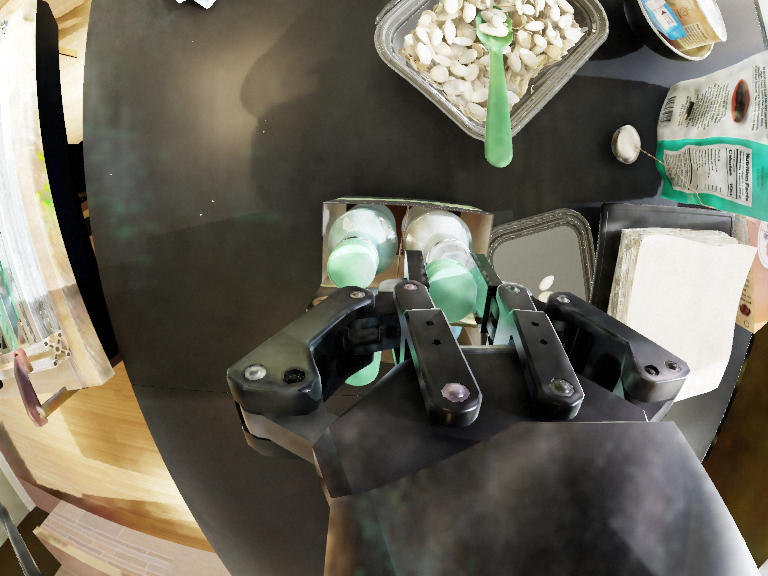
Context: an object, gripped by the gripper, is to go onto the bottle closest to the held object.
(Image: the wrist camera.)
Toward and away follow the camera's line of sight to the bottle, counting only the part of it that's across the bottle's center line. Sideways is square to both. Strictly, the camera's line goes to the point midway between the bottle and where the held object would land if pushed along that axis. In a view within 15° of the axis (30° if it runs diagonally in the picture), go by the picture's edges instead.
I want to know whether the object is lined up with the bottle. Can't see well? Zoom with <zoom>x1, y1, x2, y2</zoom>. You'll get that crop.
<zoom>390, 220, 500, 330</zoom>
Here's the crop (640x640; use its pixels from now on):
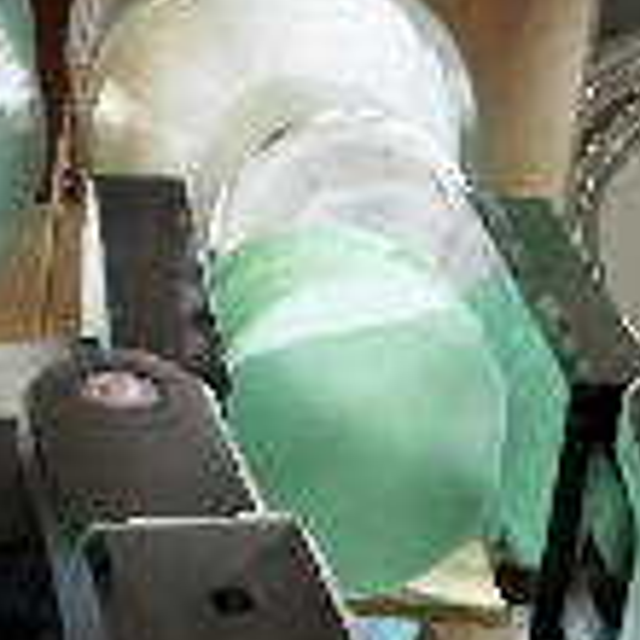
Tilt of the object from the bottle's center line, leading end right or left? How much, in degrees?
Left, 2°
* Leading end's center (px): [311, 373]
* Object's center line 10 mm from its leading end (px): [331, 408]
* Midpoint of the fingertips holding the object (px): [308, 298]
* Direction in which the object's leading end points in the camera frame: [0.00, -0.28, 0.96]
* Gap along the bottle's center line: 16.2 mm
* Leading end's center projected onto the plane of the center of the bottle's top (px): [287, 319]
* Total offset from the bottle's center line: 8.2 mm
